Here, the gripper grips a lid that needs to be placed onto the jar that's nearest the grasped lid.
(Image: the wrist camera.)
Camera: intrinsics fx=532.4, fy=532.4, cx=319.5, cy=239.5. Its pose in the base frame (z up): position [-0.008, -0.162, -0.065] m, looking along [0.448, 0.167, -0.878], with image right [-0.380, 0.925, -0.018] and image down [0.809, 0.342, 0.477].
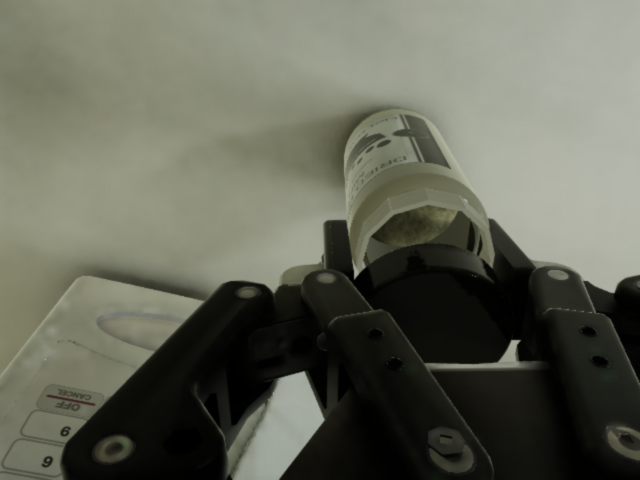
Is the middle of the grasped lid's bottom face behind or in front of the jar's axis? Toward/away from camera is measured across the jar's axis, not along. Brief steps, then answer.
Leading end at (421,309), jar at (425,263)
Gap along the axis ≈ 6.3 mm
Pushed straight on, it lands at (418,296)
Its miss has a component of 30.2 px away from the viewer
Scale that way ≈ 2.91 px/mm
Offset = 30.2 / 2.91 = 10.4 mm
So: Behind

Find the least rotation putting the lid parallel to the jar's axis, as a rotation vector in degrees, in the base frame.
[4, -3, 0]

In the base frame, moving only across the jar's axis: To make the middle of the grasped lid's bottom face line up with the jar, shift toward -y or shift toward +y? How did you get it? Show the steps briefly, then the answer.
Move to the right ≈ 4.4 mm, along [-0.65, 0.76, 0.00]
Move away from the viewer ≈ -10.4 mm, along [0.76, 0.65, 0.00]
y: 4.4 × 0.76 + -10.4 × 0.65 = -3.4 mm
So: -y

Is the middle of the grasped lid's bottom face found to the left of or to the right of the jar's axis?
Left

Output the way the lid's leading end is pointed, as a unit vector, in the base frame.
[-0.05, -0.06, -1.00]

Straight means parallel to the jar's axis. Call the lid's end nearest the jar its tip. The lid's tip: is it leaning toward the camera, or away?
toward

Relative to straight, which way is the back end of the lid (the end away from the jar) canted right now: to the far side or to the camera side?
Far side

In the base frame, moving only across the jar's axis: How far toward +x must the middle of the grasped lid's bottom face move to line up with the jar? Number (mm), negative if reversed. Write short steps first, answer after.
Move to the right ≈ 4.4 mm, along [-0.65, 0.76, 0.00]
Move away from the viewer ≈ -10.4 mm, along [0.76, 0.65, 0.00]
x: 4.4 × -0.65 + -10.4 × 0.76 = -10.8 mm
So: -10.8
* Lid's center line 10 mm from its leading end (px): (428,333)
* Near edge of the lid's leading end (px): (403,246)
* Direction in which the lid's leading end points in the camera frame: [-0.02, -0.54, 0.84]
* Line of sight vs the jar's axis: 32°
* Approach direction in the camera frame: [0.02, -0.48, 0.88]
